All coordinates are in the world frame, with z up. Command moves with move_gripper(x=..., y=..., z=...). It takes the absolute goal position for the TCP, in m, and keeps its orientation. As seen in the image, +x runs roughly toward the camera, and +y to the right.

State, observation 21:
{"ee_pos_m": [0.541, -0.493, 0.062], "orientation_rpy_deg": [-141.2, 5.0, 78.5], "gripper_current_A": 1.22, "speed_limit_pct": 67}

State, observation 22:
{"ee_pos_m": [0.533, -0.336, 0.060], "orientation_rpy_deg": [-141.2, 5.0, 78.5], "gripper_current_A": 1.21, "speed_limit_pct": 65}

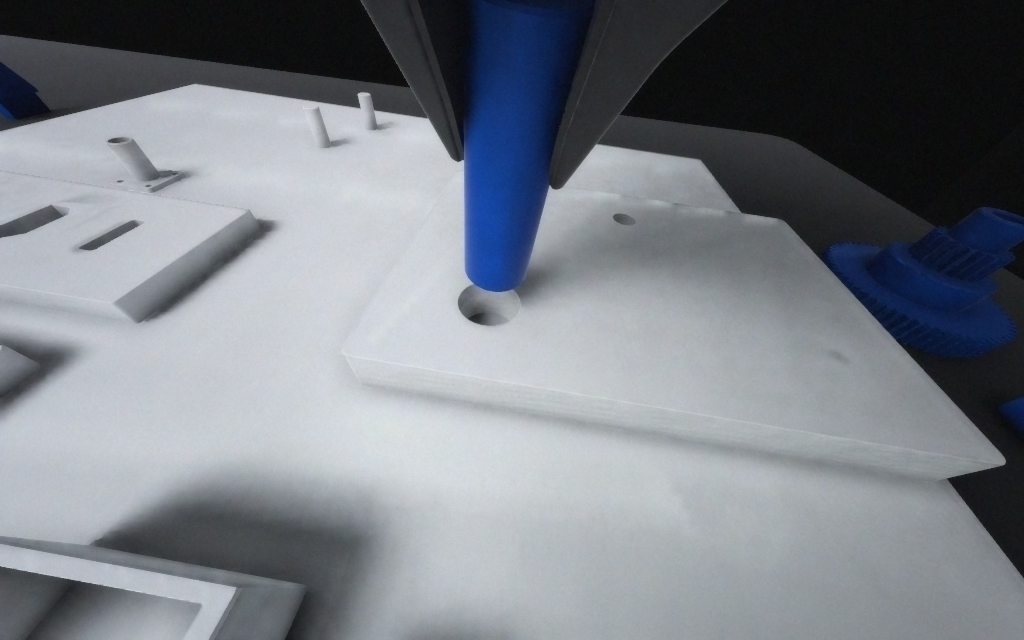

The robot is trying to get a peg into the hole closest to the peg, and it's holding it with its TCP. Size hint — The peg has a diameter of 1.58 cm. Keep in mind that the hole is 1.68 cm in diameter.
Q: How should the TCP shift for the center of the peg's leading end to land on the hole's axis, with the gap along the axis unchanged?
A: move_gripper(x=0.535, y=-0.337, z=0.060)

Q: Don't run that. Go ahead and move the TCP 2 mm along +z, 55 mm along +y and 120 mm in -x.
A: move_gripper(x=0.413, y=-0.281, z=0.062)

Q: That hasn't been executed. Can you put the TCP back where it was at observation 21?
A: move_gripper(x=0.541, y=-0.493, z=0.062)
